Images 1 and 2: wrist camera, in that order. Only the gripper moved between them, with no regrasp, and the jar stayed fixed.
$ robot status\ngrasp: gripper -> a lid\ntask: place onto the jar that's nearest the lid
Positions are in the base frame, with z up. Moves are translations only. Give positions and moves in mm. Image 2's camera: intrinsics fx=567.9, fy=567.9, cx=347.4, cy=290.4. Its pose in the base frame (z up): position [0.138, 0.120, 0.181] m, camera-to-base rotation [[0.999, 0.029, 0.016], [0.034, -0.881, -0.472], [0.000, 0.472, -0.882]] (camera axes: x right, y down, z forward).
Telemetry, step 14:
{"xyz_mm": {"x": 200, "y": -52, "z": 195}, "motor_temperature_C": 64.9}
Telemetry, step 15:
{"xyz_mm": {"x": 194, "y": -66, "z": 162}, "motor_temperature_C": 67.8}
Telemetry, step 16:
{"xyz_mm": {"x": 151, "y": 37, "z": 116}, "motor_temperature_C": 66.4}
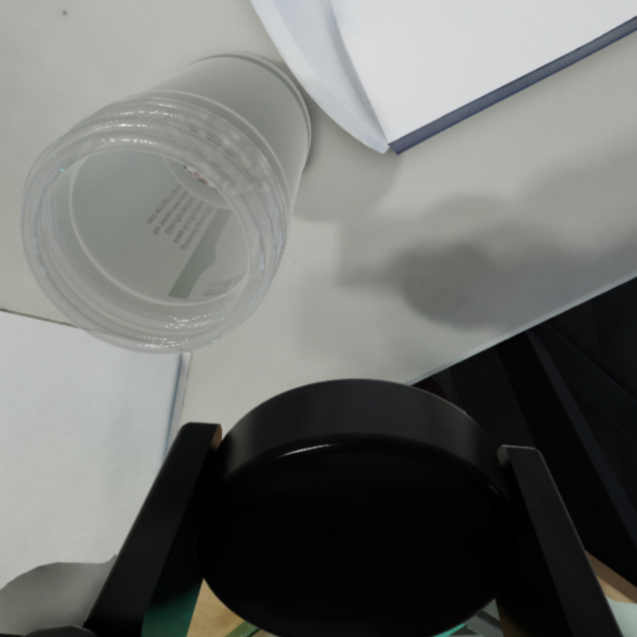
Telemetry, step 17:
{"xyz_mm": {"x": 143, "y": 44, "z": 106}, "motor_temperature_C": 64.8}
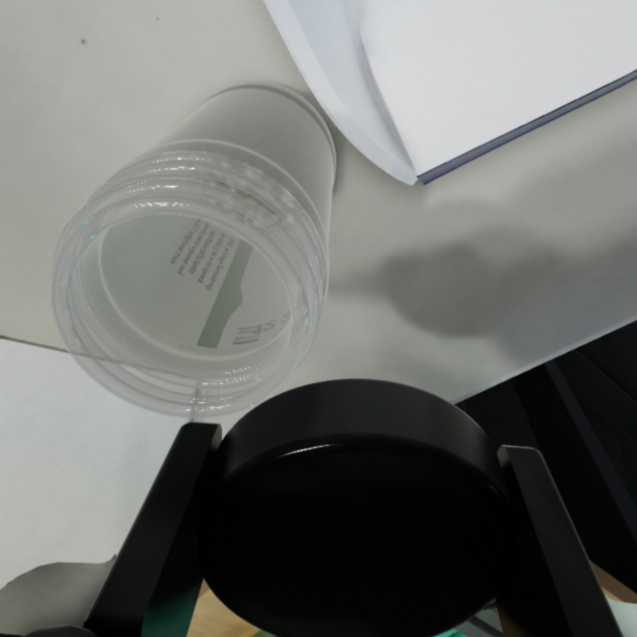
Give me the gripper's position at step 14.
{"x": 200, "y": -52, "z": 195}
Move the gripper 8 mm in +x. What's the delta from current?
{"x": 8, "y": 0, "z": 0}
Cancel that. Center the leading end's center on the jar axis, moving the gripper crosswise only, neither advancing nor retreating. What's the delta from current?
{"x": -30, "y": 27, "z": 0}
